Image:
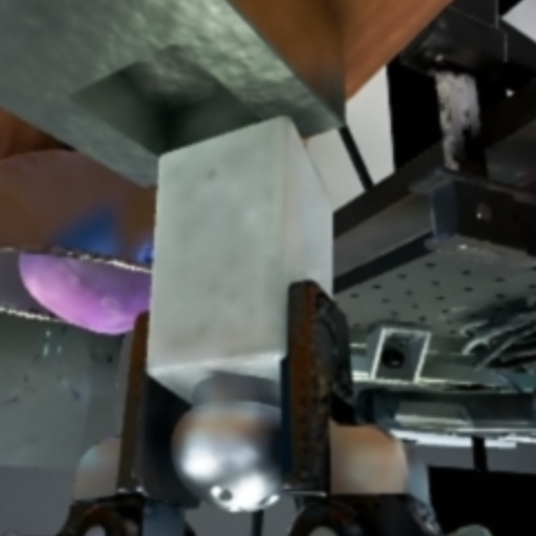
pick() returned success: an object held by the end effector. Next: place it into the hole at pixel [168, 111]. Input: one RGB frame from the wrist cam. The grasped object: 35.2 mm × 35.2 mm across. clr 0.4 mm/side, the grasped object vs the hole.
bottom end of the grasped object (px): (249, 179)
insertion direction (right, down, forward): [0.07, -0.93, 0.36]
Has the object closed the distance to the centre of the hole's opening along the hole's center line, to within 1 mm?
no
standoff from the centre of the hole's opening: 11.1 mm
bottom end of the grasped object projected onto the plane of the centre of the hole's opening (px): (251, 142)
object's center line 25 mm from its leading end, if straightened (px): (244, 270)
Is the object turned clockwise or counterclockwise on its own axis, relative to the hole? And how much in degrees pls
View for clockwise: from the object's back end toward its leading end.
10° clockwise
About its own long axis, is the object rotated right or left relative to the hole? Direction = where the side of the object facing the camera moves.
right
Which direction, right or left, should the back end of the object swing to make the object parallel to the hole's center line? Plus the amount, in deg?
0°
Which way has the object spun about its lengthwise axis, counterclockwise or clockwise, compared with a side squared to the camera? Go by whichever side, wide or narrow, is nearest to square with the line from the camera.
counterclockwise
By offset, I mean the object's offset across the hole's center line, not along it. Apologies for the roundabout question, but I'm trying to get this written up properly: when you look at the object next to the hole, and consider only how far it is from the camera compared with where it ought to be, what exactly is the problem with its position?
It's too far from the camera
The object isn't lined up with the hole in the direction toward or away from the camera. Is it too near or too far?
Too far
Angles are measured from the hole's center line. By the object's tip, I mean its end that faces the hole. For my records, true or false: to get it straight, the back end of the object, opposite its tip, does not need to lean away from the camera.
False
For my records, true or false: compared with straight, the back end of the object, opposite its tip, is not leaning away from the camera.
True
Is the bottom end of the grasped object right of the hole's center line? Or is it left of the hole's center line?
right
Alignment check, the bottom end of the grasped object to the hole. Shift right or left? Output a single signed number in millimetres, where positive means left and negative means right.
22.1
